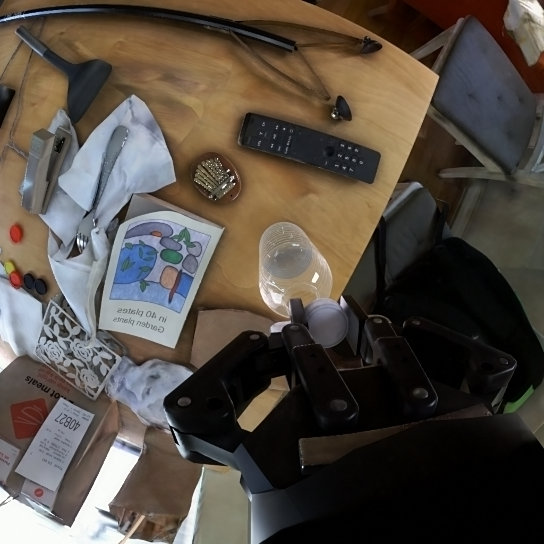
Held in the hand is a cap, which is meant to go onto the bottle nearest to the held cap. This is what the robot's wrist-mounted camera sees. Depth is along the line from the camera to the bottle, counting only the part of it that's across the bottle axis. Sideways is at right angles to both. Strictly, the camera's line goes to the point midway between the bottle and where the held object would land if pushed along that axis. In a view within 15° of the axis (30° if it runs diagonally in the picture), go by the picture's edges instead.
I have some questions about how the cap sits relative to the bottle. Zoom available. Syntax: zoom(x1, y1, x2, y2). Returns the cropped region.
zoom(240, 260, 370, 390)
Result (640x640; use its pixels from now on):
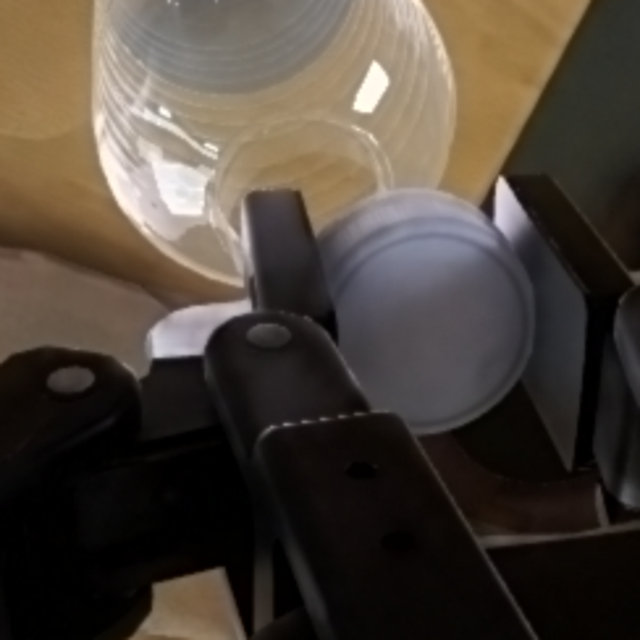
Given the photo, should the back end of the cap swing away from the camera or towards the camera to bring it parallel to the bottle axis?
Away
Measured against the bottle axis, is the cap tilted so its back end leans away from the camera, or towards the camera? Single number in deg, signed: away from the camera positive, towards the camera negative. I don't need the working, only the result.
-10
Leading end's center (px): (406, 299)
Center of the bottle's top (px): (302, 201)
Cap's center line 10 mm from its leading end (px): (422, 327)
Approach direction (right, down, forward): [-0.03, -0.32, 0.95]
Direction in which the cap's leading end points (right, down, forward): [-0.01, -0.15, 0.99]
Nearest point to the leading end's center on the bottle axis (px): (340, 320)
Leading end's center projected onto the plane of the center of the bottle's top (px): (357, 183)
